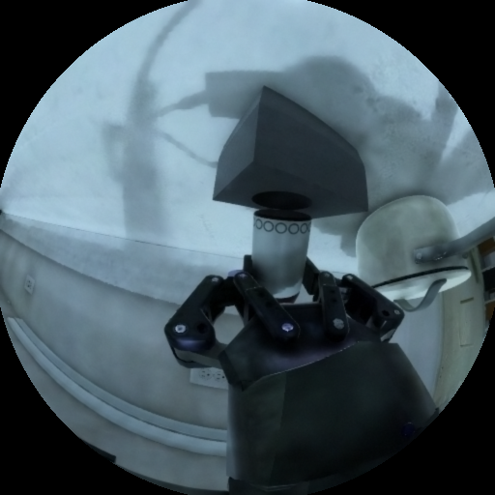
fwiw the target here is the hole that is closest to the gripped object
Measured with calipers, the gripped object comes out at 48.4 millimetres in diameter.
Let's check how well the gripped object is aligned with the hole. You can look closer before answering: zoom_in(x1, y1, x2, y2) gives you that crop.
zoom_in(180, 150, 380, 350)
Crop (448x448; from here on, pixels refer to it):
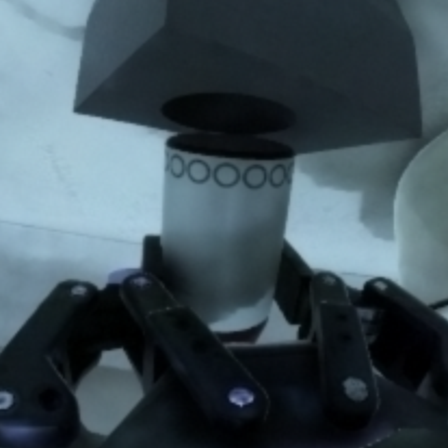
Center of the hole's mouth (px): (229, 116)
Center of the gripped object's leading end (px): (230, 141)
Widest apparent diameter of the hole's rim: 136 px
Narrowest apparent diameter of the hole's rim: 41 px
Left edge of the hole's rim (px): (161, 112)
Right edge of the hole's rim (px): (296, 122)
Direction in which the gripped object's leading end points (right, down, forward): [0.03, -0.94, -0.34]
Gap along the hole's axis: 0.87 cm
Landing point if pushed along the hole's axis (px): (232, 118)

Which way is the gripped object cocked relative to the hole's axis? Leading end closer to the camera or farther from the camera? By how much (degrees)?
21° closer

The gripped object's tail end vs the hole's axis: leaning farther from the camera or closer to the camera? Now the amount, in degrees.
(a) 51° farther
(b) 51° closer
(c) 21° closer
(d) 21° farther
d

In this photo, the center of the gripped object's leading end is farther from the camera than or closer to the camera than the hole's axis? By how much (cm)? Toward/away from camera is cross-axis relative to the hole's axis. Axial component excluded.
Can't tell exactly from this view: probably between 0.10 cm closer and 1.10 cm farther. A closer look or another angle would help.
